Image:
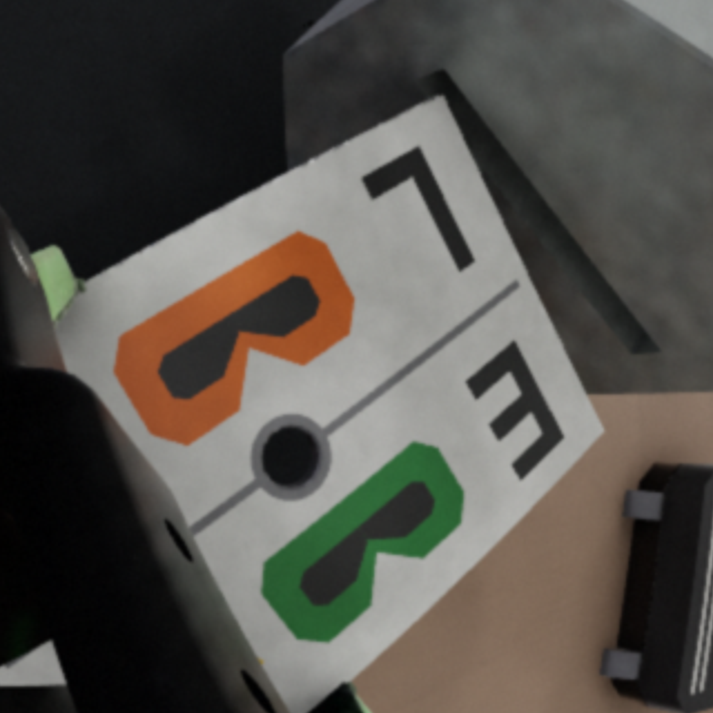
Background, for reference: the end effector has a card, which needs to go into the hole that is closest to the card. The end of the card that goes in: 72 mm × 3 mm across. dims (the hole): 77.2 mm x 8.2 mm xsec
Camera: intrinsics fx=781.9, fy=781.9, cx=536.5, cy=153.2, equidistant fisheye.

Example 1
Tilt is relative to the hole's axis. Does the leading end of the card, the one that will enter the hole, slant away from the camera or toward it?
away
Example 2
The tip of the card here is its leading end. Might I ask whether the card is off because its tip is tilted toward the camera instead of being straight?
No
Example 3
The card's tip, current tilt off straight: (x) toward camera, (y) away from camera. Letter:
y
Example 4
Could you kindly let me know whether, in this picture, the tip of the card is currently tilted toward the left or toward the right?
The tip is tilted toward the right.
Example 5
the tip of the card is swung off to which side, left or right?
right
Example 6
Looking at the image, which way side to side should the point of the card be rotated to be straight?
Left
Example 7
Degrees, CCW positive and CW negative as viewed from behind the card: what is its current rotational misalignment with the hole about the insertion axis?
2°
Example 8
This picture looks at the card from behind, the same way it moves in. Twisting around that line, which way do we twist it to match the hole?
Clockwise.
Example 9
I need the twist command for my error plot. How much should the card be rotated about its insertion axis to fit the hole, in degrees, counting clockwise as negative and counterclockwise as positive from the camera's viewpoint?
-2°
